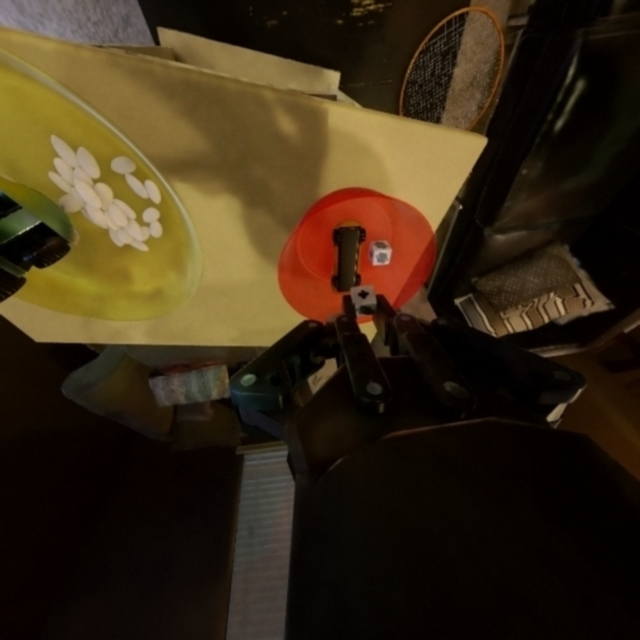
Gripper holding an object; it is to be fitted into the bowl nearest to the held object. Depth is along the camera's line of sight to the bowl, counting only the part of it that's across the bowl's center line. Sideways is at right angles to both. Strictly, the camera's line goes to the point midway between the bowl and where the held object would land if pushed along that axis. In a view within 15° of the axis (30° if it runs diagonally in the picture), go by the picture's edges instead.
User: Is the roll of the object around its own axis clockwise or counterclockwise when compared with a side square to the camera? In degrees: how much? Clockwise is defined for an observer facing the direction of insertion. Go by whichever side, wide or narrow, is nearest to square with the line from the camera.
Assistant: clockwise, 4°

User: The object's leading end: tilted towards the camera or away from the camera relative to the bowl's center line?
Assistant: towards

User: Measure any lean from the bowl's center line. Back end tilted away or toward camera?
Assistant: away

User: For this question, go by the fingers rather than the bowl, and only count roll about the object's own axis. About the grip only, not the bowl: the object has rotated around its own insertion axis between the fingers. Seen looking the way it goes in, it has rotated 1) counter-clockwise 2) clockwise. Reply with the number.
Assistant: 1

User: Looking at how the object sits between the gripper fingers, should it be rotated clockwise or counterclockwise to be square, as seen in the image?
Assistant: Clockwise

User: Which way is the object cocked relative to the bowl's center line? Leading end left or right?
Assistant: right
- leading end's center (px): [361, 292]
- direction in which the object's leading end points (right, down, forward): [-0.03, -0.87, 0.50]
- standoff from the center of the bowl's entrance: 17.3 mm
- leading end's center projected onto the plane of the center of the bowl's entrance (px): [356, 276]
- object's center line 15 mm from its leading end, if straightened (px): [366, 306]
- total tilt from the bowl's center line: 11°
